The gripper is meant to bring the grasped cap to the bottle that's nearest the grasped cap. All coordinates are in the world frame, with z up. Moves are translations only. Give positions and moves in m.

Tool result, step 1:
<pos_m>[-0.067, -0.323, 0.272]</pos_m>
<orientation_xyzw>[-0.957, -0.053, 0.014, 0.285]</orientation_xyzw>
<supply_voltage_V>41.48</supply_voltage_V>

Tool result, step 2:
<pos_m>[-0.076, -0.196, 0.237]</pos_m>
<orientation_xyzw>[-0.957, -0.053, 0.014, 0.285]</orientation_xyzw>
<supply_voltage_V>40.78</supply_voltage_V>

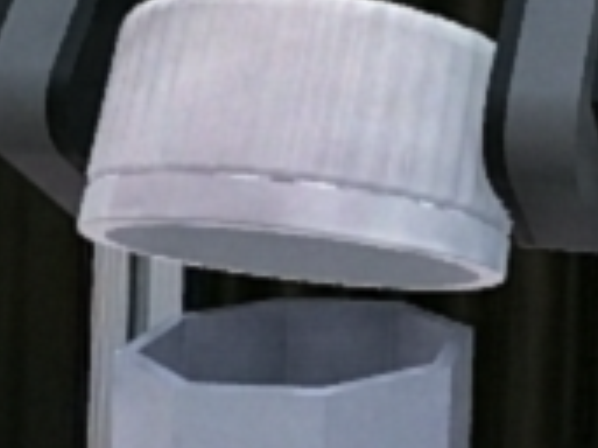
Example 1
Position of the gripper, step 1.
[-0.067, -0.323, 0.272]
